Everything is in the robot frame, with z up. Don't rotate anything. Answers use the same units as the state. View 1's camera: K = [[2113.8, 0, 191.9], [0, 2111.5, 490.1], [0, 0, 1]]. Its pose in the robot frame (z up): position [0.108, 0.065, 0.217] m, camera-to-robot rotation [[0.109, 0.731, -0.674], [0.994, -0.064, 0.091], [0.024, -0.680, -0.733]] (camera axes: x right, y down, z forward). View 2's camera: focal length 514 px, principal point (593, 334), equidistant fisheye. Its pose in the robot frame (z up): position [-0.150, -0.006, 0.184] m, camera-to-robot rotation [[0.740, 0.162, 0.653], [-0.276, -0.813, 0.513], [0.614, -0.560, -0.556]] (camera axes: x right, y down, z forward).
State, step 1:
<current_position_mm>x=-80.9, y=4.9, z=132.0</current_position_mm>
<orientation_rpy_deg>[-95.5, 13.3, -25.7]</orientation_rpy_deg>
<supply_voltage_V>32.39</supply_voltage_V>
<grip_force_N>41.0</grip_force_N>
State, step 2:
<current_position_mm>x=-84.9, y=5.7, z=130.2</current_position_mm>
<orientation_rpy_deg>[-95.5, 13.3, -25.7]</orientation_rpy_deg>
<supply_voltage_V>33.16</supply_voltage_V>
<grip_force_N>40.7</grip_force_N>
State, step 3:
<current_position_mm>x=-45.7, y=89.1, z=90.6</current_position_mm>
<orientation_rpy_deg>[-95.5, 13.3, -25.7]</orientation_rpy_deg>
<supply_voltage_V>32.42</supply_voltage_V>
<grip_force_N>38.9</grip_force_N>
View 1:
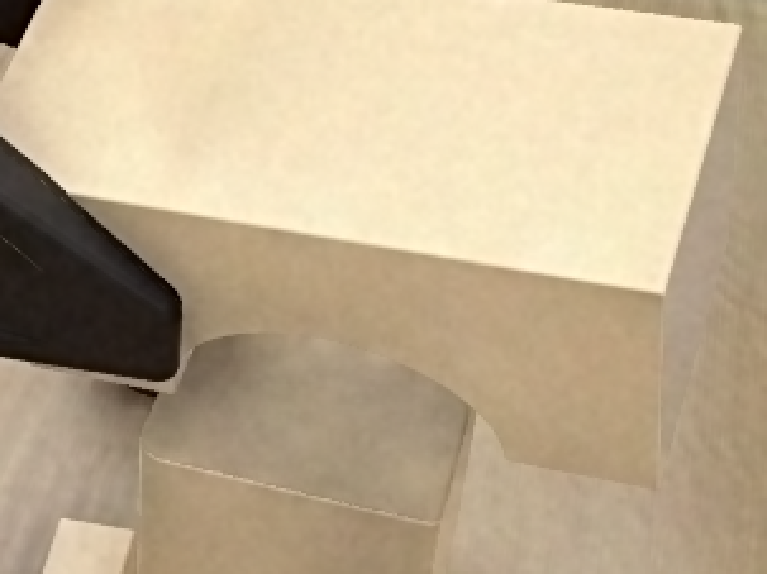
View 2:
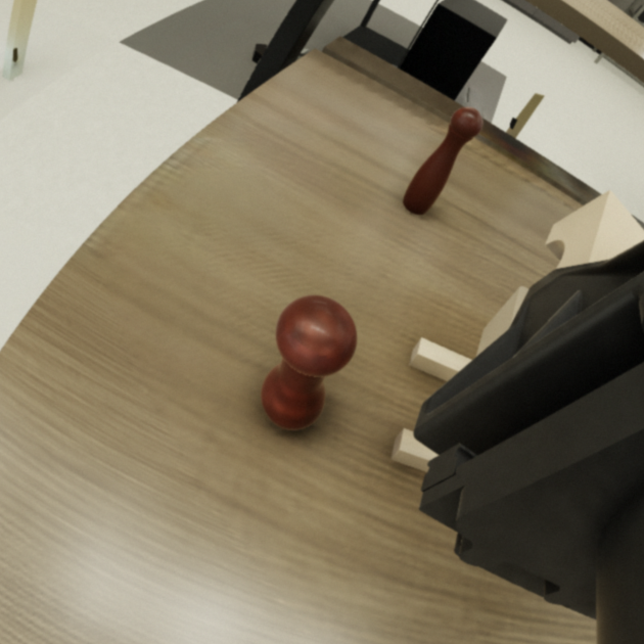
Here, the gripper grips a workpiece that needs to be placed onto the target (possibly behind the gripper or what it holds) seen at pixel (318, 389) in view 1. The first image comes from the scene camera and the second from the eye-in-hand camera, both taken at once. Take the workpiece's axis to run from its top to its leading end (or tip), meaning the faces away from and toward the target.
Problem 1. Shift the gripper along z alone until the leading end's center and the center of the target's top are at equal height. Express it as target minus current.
x=0.0, y=0.0, z=-10.6
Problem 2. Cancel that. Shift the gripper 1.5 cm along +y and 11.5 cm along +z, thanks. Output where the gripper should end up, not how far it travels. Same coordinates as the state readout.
x=-45.7, y=104.1, z=205.6
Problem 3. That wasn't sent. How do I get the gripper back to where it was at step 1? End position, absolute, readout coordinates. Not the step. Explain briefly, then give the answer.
Now at x=-45.7, y=89.1, z=90.6
Move by x=-35.2, y=-84.2, z=41.4
x: -45.7 - 35.2 = -80.9
y: 89.1 - 84.2 = 4.9
z: 90.6 + 41.4 = 132.0
Answer: x=-80.9, y=4.9, z=132.0
